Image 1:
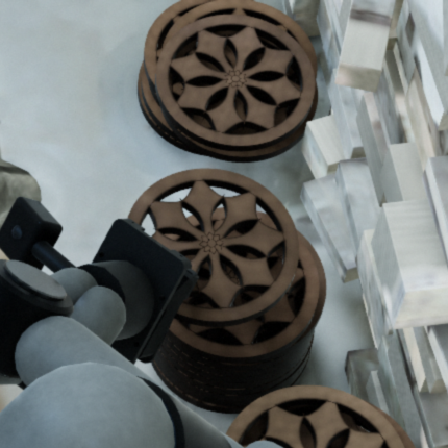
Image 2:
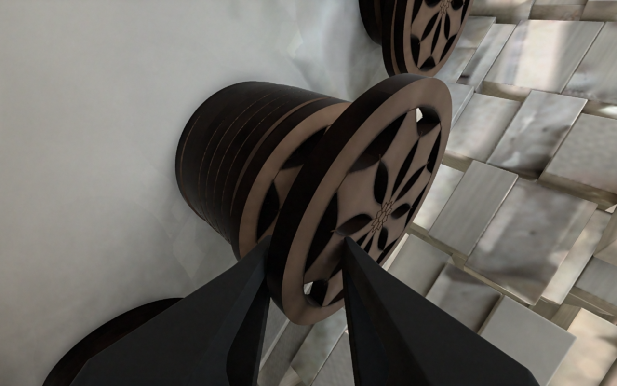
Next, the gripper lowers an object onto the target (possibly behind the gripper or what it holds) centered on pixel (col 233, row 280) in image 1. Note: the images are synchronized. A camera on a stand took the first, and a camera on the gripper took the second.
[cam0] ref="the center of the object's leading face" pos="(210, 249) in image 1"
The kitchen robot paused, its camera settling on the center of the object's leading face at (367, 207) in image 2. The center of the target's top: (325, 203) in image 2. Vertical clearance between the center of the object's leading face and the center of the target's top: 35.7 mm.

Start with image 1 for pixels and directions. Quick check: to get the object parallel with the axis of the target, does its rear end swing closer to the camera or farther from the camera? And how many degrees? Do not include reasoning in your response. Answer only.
0°
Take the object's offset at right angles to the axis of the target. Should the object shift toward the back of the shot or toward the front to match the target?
Toward the front
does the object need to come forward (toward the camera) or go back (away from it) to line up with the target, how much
forward, 3 mm
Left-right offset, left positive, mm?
22 mm
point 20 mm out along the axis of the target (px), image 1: (235, 268)
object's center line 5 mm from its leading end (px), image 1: (211, 246)
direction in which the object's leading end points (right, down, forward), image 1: [-0.09, 0.50, 0.86]
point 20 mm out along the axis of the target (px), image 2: (348, 217)
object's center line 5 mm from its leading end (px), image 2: (374, 212)
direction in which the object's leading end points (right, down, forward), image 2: [-0.69, -0.45, 0.56]
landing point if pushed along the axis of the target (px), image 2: (320, 181)
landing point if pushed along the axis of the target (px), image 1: (206, 272)
